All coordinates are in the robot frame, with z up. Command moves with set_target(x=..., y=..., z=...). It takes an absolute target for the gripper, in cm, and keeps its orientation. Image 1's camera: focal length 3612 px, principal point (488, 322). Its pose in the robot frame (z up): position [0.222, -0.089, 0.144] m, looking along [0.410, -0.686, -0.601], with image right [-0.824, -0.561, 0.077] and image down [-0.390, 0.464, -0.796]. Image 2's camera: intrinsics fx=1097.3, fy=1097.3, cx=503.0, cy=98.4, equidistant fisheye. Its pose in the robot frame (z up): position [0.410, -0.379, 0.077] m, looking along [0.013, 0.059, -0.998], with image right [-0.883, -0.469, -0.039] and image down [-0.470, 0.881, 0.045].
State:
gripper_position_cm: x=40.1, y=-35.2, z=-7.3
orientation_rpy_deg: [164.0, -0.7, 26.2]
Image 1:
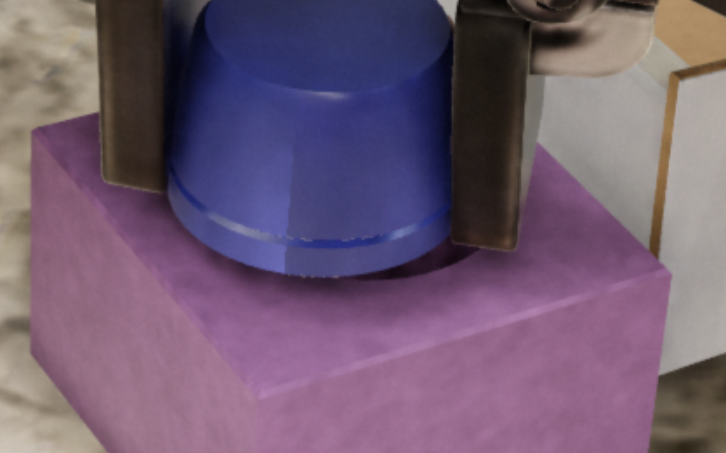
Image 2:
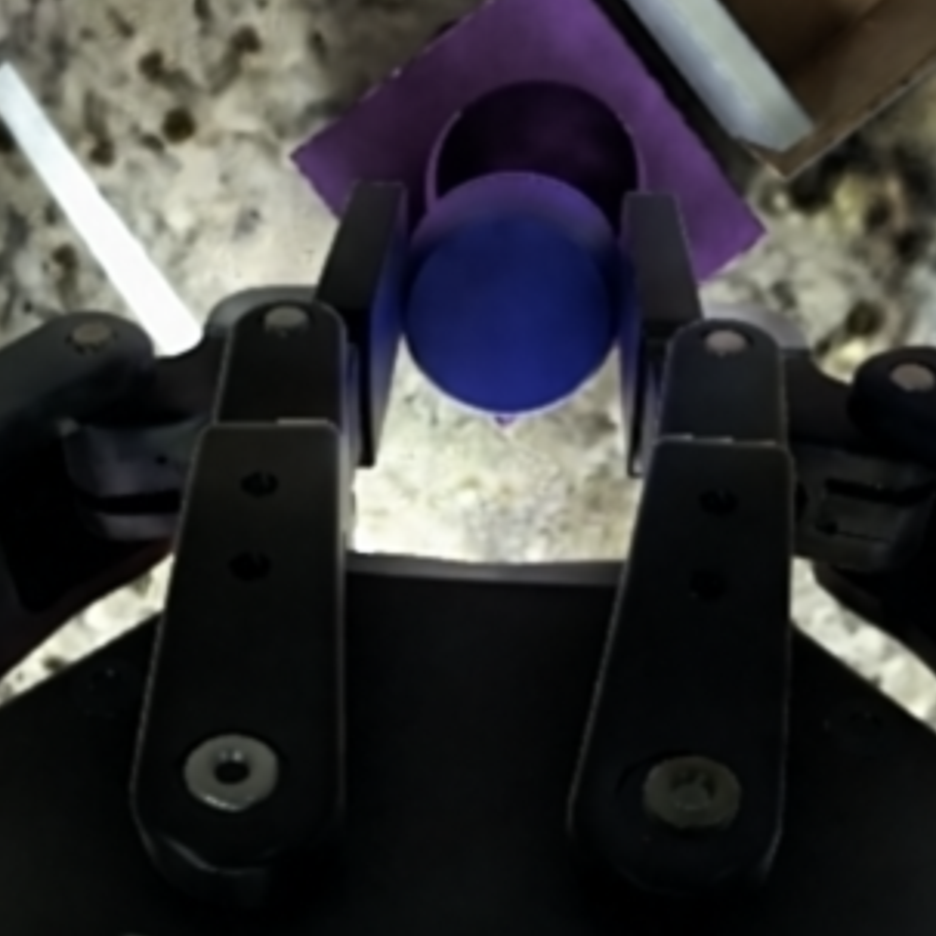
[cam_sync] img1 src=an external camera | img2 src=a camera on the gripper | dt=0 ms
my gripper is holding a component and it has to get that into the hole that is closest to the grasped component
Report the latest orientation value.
[164.0, -0.7, 26.2]
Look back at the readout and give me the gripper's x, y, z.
x=40.1, y=-35.2, z=-7.3
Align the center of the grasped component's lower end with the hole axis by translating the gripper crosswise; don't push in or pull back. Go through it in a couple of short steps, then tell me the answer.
Now at x=40.1, y=-35.2, z=-7.3
Move by x=0.3, y=-1.2, z=0.0
x: 40.1 + 0.3 = 40.4
y: -35.2 - 1.2 = -36.4
z: -7.3 + 0.0 = -7.3
=> set_target(x=40.4, y=-36.4, z=-7.3)
